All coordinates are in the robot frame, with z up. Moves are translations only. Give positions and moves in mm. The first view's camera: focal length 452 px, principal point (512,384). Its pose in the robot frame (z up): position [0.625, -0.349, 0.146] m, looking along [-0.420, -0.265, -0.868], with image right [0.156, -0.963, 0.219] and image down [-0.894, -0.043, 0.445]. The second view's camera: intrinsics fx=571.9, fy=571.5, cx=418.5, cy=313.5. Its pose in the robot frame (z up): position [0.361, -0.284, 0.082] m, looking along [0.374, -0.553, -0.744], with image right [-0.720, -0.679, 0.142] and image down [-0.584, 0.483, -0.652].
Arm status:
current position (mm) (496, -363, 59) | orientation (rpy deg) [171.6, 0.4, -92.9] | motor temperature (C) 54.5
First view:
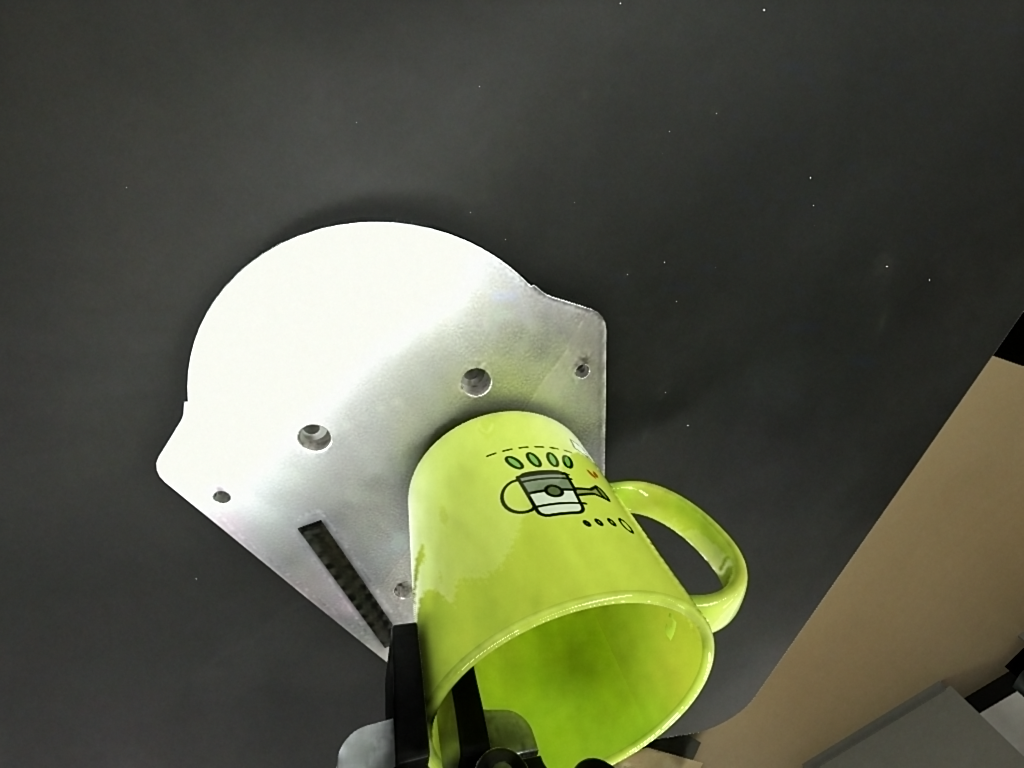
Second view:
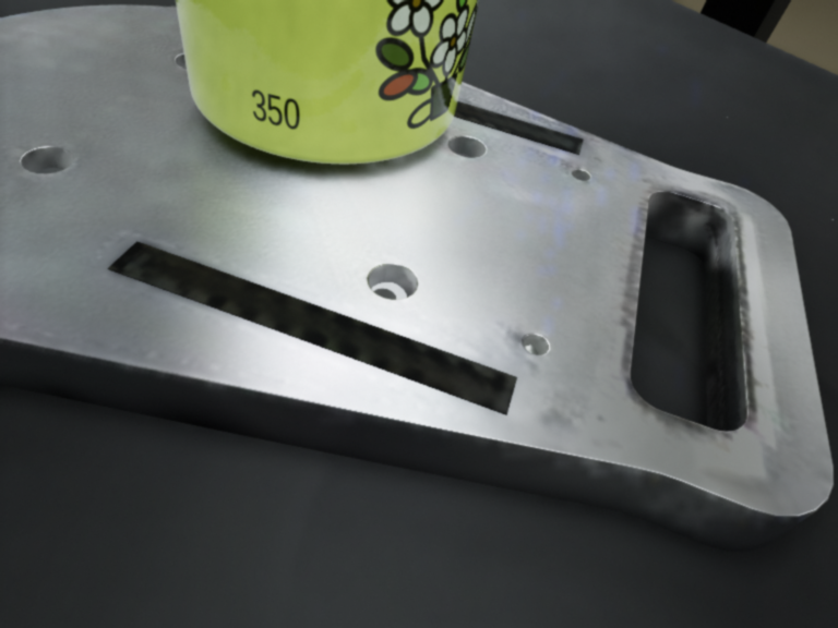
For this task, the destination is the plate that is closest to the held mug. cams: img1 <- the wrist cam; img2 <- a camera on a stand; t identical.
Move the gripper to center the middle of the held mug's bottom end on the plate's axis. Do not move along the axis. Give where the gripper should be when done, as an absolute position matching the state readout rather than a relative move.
(471, -342, 59)
